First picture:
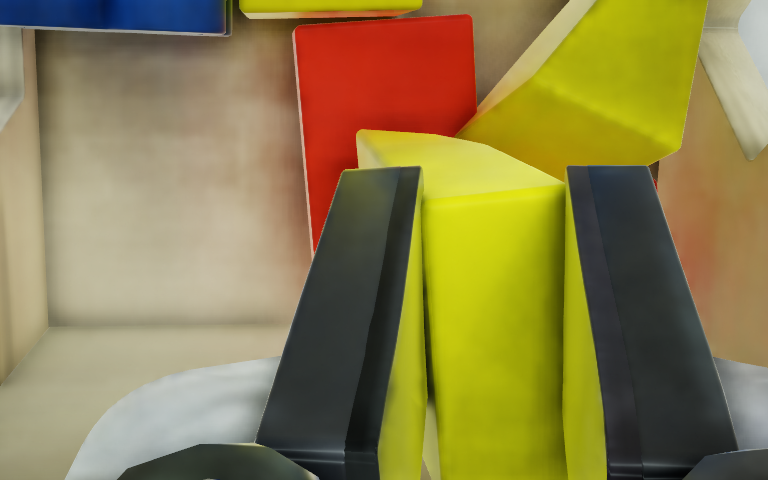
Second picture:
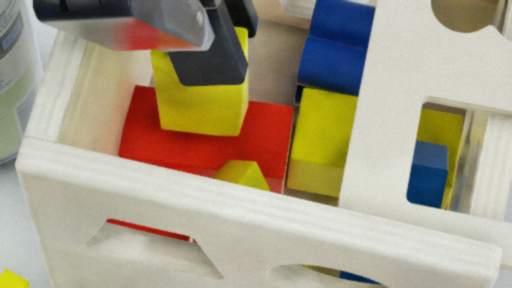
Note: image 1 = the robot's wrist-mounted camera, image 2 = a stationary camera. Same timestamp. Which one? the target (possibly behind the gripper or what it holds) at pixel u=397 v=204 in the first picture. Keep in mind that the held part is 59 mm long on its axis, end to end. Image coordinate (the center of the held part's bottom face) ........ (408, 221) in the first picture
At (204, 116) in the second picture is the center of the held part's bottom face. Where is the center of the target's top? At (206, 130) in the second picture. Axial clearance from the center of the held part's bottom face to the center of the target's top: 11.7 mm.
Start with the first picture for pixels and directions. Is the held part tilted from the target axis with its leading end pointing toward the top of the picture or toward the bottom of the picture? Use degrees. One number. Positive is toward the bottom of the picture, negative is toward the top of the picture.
-1
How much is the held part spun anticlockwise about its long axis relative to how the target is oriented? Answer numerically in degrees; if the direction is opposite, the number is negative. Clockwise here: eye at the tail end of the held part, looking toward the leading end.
1
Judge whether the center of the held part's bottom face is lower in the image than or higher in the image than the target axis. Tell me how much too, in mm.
Lower, 0.6 mm
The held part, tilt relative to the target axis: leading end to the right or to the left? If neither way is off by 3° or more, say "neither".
neither
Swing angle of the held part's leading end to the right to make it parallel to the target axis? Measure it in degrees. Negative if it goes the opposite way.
1
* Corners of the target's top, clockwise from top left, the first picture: (292, 24), (474, 12), (491, 367), (324, 384)
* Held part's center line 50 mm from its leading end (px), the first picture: (486, 319)
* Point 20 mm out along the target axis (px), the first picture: (414, 227)
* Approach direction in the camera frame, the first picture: [-0.11, -0.20, 0.97]
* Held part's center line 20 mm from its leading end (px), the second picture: (203, 93)
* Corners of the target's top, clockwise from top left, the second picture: (130, 82), (294, 105), (284, 178), (117, 155)
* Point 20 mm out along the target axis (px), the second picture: (206, 106)
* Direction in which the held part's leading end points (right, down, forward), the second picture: [-0.01, 0.38, 0.92]
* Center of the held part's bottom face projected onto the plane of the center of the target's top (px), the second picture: (204, 130)
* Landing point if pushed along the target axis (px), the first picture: (398, 208)
